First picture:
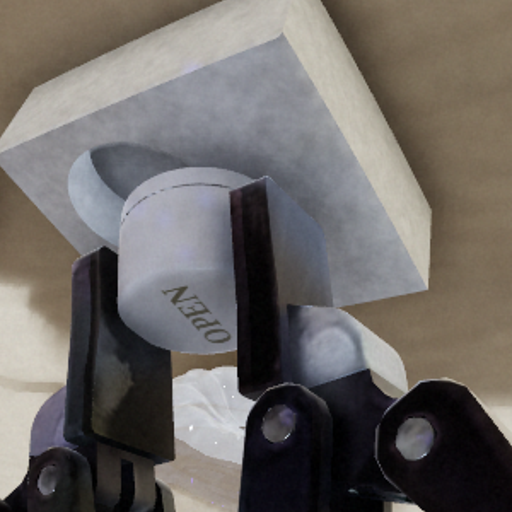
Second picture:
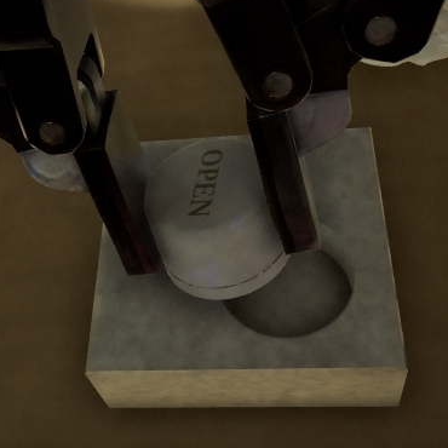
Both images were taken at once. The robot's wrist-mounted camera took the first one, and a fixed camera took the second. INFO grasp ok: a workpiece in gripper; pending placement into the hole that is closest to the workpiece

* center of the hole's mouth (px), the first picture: (140, 203)
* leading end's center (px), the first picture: (201, 221)
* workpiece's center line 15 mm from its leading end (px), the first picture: (200, 286)
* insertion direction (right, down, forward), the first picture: [0.25, -0.71, 0.66]
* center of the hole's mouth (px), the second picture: (284, 272)
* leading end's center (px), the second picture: (228, 245)
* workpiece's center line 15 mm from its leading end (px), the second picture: (212, 201)
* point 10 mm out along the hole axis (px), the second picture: (282, 251)
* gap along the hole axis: 4.0 mm
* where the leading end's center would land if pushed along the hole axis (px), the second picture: (229, 253)
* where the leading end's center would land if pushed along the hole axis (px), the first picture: (206, 207)
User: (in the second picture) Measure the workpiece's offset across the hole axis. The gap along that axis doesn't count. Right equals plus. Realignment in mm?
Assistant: 12.1 mm
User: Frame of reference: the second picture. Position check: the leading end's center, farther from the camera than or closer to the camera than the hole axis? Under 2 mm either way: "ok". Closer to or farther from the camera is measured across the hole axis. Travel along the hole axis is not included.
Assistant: farther
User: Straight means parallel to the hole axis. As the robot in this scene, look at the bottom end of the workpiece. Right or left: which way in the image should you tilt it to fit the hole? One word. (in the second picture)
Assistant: left
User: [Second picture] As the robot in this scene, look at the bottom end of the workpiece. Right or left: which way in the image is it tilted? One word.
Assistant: right
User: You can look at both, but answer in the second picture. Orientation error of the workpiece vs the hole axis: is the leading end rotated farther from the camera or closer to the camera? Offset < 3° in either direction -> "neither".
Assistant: closer
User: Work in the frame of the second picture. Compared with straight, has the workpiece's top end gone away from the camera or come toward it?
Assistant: Away
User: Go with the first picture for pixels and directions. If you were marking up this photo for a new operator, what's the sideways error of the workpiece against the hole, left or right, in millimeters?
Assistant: Right, 12.5 mm
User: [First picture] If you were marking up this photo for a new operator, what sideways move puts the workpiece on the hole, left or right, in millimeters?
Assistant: Left, 12.5 mm
